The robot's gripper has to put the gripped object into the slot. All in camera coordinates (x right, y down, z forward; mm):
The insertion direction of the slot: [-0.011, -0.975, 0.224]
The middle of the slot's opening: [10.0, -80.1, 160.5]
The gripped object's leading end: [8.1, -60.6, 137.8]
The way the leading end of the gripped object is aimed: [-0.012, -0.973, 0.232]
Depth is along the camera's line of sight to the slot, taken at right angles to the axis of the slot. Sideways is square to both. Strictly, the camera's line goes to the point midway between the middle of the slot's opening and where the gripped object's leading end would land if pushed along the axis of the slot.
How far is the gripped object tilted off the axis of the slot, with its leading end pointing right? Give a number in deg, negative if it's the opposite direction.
0

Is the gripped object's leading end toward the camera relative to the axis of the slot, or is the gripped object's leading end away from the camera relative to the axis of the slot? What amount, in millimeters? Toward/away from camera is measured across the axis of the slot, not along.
toward, 17.9 mm

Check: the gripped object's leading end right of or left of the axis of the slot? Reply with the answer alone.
left
